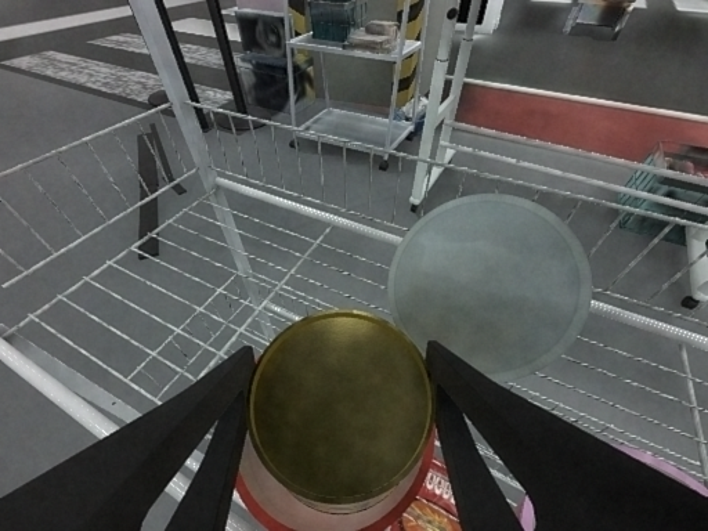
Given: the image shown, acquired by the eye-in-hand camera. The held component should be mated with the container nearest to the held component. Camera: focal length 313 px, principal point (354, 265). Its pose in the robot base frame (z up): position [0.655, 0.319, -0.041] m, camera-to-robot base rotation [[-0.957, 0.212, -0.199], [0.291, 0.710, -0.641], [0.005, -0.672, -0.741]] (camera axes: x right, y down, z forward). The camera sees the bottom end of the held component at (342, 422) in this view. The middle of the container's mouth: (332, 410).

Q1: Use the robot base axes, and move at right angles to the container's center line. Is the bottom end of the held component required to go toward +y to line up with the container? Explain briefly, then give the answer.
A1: Move to the right ≈ -3.9 mm, along [-0.99, 0.14, 0.00]
Move away from the viewer ≈ 7.5 mm, along [-0.14, -0.99, 0.00]
y: -3.9 × 0.14 + 7.5 × -0.99 = -8.0 mm
Answer: no
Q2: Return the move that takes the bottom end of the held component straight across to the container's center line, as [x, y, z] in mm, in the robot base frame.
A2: [2.8, -8.0, 0.0]
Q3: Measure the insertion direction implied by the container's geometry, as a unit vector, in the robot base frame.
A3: [0.00, 0.00, -1.00]
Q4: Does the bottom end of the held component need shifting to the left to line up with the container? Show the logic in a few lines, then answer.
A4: Leading end at (342, 422), container at (332, 410)
Gap along the axis ≈ 6.8 mm
Pushed straight in, it lands at (342, 427)
Its miss has a component of 8.6 px to the right
Scale that way ≈ 2.23 px/mm
Offset = 8.6 / 2.23 = 3.9 mm
Answer: yes
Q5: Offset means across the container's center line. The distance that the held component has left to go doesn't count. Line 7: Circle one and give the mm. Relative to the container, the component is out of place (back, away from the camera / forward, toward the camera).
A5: Forward, toward the camera, 7.5 mm
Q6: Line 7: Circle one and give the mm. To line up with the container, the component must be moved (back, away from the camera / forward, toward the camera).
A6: Back, away from the camera, 7.5 mm
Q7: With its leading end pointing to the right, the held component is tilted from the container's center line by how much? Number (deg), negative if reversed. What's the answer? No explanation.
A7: -1
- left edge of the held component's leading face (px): (268, 434)
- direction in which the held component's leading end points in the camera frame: [-0.02, 0.67, 0.75]
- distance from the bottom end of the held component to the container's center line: 8.5 mm
